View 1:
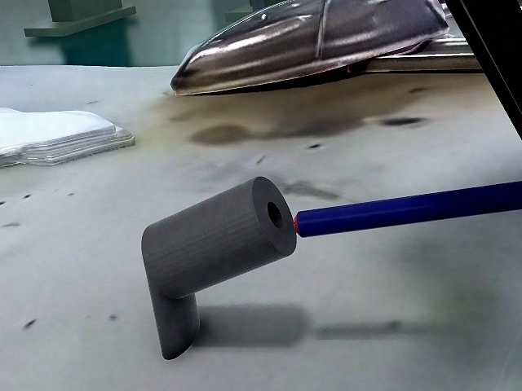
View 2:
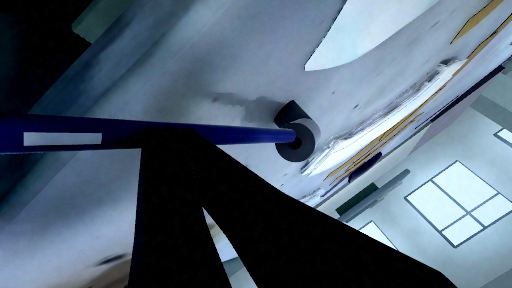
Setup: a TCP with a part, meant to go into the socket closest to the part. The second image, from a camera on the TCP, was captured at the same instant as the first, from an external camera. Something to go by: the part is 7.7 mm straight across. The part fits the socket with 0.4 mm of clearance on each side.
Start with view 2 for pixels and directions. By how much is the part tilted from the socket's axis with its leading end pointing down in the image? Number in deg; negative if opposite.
7
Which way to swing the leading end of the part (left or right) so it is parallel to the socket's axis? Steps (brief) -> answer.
Leading end at (291, 135)
50 mm back along its center line: (231, 135)
If it were straight, that would be at (264, 154)
The difference has a component of 35.5 px left
At about 2.39 px/mm, that's 35.5 / 2.39 = 14.9 mm
Its rear end leans asin(14.9 / 50) = 17° that way, so its leading end points right
=> left
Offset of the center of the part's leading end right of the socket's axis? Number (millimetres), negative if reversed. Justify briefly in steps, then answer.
Leading end at (291, 135), socket at (294, 142)
Gap along the axis ≈ 5.0 mm
Pushed straight in, it lands at (293, 134)
Its miss has a component of 1.2 px left
Scale that way ≈ 1.64 px/mm
Offset = 1.2 / 1.64 = 0.7 mm
=> -0.7
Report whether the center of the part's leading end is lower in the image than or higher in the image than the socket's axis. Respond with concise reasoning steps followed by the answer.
Leading end at (291, 135), socket at (294, 142)
Gap along the axis ≈ 5.0 mm
Pushed straight in, it lands at (293, 134)
Its miss has a component of 8.4 px up in the image
Scale that way ≈ 1.63 px/mm
Offset = 8.4 / 1.63 = 5.2 mm
=> higher
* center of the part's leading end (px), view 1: (294, 225)
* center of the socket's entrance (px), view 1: (275, 215)
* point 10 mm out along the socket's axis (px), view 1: (305, 202)
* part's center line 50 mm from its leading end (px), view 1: (474, 201)
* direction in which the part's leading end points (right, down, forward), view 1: [-0.97, 0.14, 0.21]
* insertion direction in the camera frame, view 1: [-0.84, 0.37, 0.40]
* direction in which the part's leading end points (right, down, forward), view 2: [0.62, -0.03, 0.79]
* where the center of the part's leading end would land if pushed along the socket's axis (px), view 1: (279, 231)
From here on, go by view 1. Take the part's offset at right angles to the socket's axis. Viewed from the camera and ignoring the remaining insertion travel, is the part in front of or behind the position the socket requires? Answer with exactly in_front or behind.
in_front
